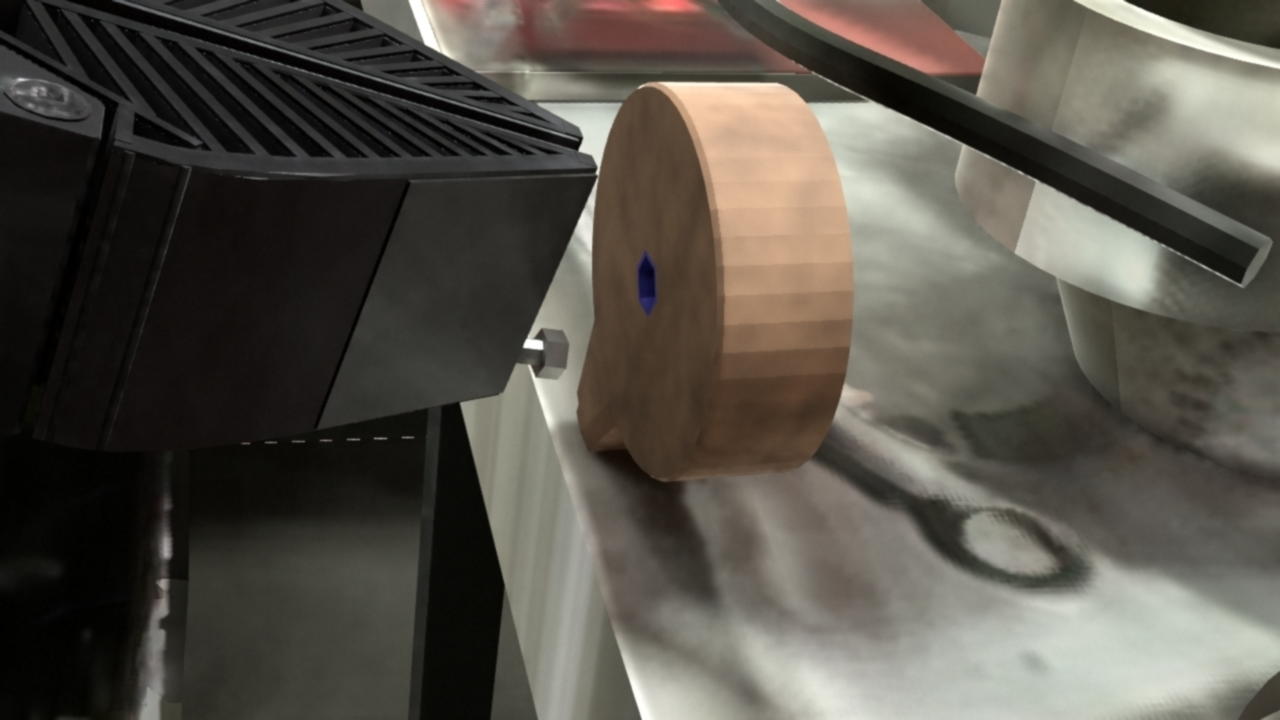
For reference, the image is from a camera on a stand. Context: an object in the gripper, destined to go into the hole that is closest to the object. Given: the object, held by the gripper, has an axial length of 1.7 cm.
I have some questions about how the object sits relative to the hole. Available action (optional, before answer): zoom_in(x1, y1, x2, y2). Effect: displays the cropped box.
zoom_in(430, 190, 730, 490)
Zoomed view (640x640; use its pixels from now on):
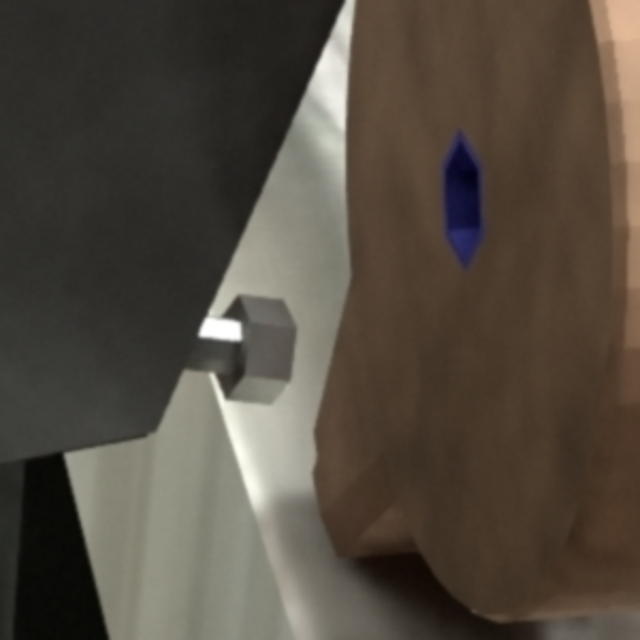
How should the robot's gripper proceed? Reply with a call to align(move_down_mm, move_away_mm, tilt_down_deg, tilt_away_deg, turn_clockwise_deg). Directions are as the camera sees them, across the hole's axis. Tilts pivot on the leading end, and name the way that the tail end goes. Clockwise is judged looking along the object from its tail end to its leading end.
align(-7.2, 5.7, 9, 6, 0)
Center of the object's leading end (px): (277, 352)
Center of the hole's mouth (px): (462, 200)
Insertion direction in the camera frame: [0.95, -0.05, 0.31]
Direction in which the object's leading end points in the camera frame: [0.91, 0.11, 0.40]
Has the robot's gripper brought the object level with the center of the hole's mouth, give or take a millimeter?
No
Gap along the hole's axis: 12 mm
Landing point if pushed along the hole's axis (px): (505, 340)
